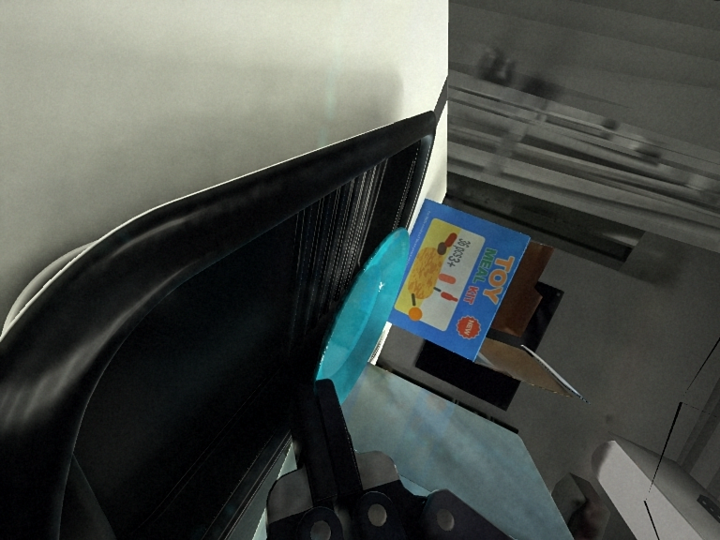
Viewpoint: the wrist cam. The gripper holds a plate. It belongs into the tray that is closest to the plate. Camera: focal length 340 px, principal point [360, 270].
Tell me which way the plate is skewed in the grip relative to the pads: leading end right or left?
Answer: Left
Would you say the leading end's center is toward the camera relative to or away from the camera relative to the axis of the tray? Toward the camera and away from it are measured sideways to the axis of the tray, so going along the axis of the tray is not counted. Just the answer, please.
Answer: Away
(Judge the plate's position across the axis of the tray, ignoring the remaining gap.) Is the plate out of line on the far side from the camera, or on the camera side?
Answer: On the far side from the camera, 6.3 mm.
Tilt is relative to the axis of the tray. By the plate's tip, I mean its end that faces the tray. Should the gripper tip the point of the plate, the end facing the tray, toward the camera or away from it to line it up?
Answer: Toward the camera
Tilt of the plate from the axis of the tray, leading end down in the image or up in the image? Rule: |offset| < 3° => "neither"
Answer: neither
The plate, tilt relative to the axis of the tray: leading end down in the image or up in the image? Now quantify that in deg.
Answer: Up, 1°
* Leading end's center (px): [350, 318]
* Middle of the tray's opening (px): [342, 302]
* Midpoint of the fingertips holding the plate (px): [309, 394]
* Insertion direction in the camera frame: [-0.90, -0.38, 0.22]
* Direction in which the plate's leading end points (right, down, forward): [-0.88, -0.38, 0.28]
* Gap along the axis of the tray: 0.0057 m
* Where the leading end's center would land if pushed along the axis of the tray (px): [340, 313]
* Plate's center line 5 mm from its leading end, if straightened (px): [360, 323]
